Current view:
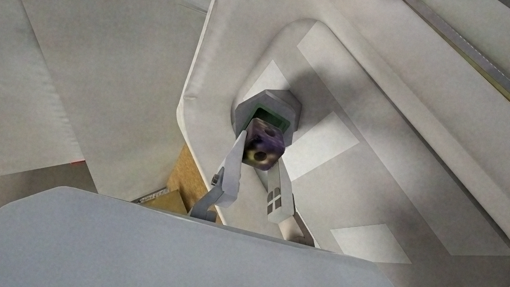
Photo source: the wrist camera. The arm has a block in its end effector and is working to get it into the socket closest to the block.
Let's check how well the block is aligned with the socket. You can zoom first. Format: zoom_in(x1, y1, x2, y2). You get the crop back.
zoom_in(200, 90, 300, 190)
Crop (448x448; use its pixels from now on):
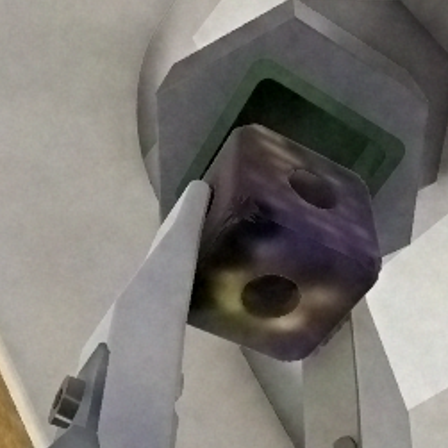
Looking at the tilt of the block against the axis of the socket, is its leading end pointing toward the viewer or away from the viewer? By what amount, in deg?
Toward, 13°
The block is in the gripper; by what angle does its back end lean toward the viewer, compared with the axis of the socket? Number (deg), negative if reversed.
-13
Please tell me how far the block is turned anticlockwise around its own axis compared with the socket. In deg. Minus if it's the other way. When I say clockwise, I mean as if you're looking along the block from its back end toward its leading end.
1
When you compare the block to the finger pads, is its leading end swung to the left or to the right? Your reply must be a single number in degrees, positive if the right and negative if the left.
0
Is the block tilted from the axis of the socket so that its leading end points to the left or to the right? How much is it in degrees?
Left, 1°
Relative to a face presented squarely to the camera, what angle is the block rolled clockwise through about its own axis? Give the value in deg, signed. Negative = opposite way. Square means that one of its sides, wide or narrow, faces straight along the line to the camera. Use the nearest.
31
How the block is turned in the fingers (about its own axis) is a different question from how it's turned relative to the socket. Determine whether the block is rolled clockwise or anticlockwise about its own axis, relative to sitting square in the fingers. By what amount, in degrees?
Anticlockwise, 1°
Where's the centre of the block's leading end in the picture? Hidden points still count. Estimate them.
(270, 197)
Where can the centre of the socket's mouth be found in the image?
(287, 173)
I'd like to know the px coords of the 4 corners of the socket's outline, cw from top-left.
(263, 72), (391, 151), (308, 262), (188, 195)
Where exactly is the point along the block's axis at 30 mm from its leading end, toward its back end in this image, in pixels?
(271, 283)
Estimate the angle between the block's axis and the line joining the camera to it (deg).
36°
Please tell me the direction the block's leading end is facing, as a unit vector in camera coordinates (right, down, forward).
[0.02, -0.63, 0.78]
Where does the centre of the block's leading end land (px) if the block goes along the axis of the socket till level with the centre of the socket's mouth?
(271, 172)
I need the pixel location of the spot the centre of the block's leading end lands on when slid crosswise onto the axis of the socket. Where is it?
(288, 199)
